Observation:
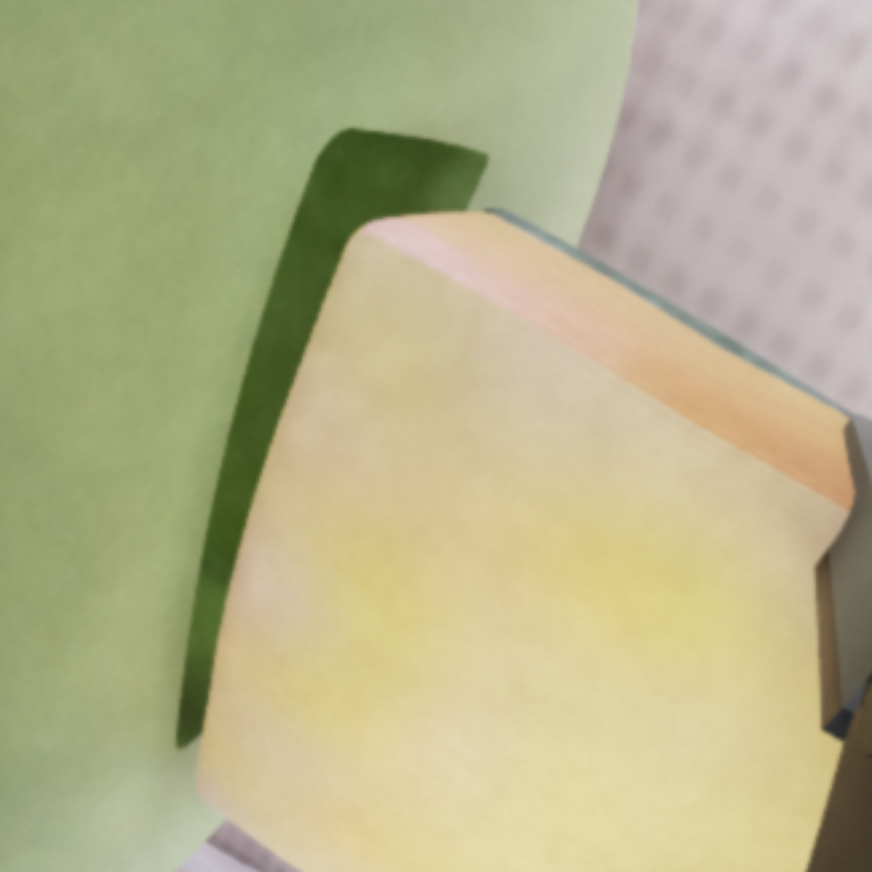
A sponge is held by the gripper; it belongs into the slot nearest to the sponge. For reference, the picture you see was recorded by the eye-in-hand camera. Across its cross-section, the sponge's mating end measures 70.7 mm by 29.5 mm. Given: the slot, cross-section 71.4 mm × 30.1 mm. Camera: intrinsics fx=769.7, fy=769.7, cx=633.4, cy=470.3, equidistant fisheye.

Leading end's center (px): [305, 522]
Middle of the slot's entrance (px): [303, 471]
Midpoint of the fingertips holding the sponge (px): [729, 751]
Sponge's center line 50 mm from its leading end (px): [726, 776]
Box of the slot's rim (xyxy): [172, 123, 493, 760]
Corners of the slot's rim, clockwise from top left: [328, 123], [493, 151], [307, 640], [172, 760]
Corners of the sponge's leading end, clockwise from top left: [338, 208], [495, 201], [302, 666], [180, 792]
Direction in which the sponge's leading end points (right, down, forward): [-0.86, -0.52, 0.00]
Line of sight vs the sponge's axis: 72°
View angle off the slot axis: 67°
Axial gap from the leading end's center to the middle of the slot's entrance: 3 mm
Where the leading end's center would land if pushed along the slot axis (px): [282, 506]
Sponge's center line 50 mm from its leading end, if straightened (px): [733, 777]
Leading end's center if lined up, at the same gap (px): [326, 486]

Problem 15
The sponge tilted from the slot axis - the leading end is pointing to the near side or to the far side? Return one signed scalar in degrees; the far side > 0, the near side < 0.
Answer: -3

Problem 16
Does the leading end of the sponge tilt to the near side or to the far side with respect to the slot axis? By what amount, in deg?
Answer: Near side, 3°

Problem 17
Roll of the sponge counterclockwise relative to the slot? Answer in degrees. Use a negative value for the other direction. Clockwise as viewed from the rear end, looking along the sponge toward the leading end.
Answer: 1

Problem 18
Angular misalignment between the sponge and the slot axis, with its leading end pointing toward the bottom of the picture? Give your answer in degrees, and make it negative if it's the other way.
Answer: 0

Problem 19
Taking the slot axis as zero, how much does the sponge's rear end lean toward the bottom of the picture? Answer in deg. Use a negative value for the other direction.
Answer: 0
